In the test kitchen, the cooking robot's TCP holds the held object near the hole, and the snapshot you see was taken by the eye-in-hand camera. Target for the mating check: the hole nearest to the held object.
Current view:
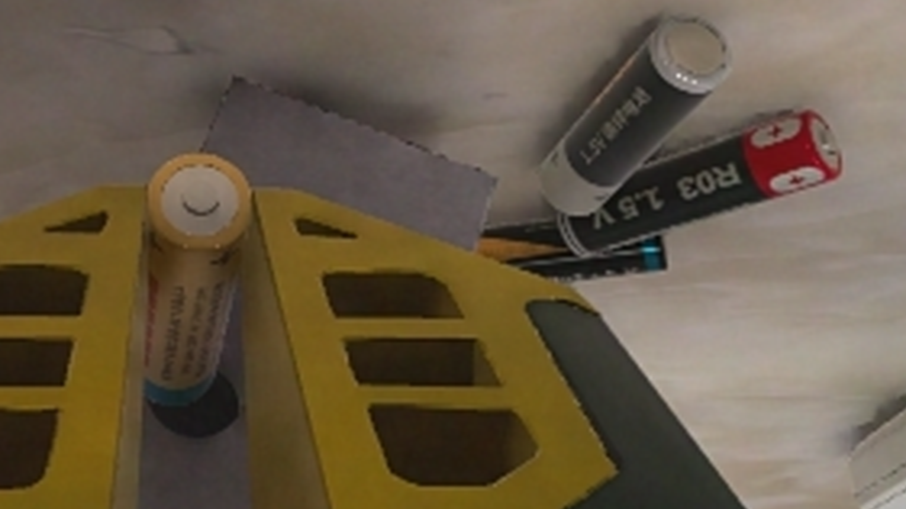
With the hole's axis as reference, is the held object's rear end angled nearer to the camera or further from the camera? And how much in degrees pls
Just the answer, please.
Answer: 4° further
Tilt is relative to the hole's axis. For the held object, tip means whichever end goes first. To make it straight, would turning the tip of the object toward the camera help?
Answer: No
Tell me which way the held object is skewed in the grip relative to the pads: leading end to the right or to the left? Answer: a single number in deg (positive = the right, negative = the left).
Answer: -2
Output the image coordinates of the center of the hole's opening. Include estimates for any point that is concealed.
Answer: (196, 384)
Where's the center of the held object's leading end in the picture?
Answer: (172, 365)
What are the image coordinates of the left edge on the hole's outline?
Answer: (145, 375)
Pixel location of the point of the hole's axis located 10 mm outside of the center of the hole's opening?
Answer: (201, 358)
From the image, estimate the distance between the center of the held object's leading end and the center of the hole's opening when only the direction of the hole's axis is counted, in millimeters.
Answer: 4.2
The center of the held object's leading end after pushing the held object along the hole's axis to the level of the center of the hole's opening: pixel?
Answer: (170, 375)
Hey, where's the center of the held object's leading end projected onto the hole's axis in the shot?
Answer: (198, 373)
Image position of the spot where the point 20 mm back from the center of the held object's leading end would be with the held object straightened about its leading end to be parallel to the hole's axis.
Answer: (180, 306)
